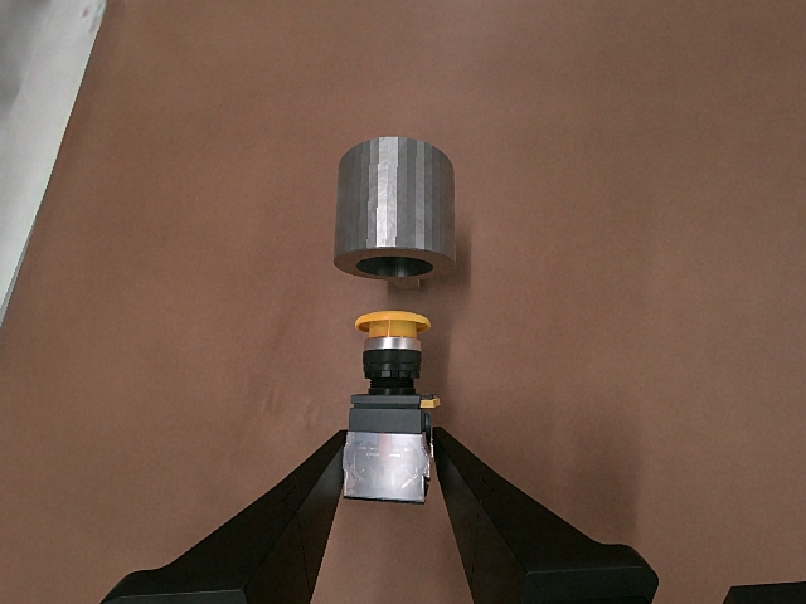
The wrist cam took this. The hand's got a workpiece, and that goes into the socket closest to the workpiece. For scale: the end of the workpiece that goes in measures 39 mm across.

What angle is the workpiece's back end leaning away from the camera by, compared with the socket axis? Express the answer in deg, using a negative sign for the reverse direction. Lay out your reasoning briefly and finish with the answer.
If it were straight, the workpiece would be seen about 86° from end-on
It's seen about 75° from end-on
Its back end leans 86 - 75 = 11° nearer to the camera, so its leading end points further from the camera
Answer: -11
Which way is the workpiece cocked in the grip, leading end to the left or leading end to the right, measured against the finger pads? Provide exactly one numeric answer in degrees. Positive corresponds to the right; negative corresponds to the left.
+2
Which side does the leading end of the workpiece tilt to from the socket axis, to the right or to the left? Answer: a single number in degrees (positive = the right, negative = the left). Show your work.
Leading end at (393, 317)
50 mm back along its center line: (391, 419)
If it were straight, that would be at (391, 415)
The difference has a component of 0.8 px to the right
At about 2.04 px/mm, that's 0.8 / 2.04 = 0.4 mm
Its back end leans asin(0.4 / 50) = 0° that way
Answer: 0
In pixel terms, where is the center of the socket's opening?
(394, 268)
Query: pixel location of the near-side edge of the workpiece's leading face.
(393, 308)
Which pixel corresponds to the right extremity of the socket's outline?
(433, 268)
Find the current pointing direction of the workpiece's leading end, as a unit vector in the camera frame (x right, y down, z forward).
[0.00, -0.95, 0.31]
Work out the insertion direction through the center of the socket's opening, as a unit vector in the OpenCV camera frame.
[0.01, -0.99, 0.13]
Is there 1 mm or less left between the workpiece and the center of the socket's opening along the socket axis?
No
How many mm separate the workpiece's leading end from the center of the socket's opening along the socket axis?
26.8 mm
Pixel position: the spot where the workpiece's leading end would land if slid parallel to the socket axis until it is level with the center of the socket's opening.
(394, 268)
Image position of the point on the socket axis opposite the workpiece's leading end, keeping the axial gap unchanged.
(393, 317)
